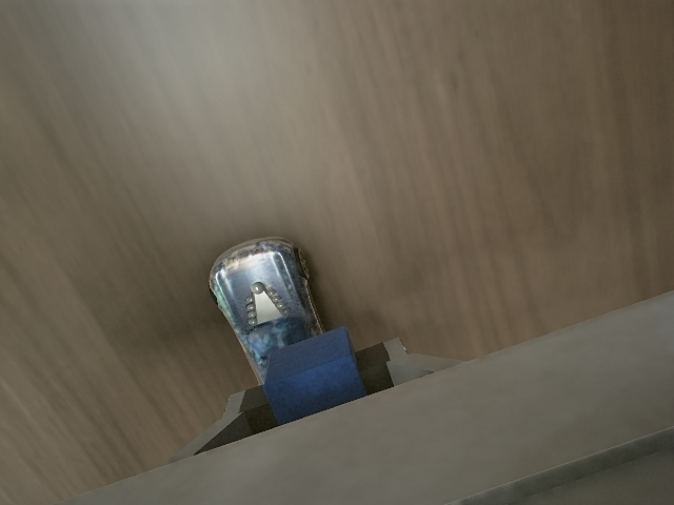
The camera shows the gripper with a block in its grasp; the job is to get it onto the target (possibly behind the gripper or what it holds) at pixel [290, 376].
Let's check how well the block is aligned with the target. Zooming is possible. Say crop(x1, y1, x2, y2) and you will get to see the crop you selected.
crop(180, 240, 440, 500)
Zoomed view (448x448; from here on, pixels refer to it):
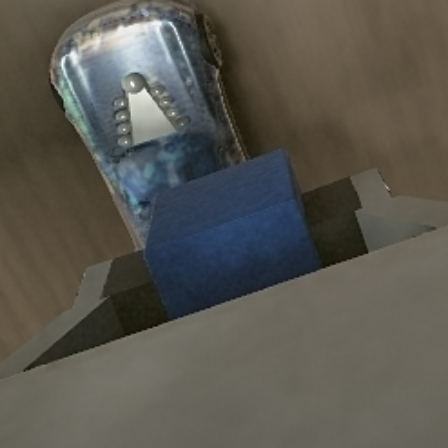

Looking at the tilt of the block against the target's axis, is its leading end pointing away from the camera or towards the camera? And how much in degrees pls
13° away

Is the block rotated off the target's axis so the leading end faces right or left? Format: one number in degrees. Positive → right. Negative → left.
0

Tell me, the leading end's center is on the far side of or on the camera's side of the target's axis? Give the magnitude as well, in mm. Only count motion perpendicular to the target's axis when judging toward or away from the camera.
12.9 mm to the camera's side

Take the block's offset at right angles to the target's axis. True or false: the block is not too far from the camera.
True
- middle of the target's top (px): x=190, y=235
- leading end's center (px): x=243, y=230
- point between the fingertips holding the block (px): x=247, y=250
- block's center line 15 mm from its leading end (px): x=245, y=268
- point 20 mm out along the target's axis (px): x=186, y=303
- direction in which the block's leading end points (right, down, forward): [-0.05, -0.18, 0.98]

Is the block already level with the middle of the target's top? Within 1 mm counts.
no
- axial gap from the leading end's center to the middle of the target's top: 15.4 mm
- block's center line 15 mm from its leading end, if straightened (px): x=245, y=285
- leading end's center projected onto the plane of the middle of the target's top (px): x=241, y=182
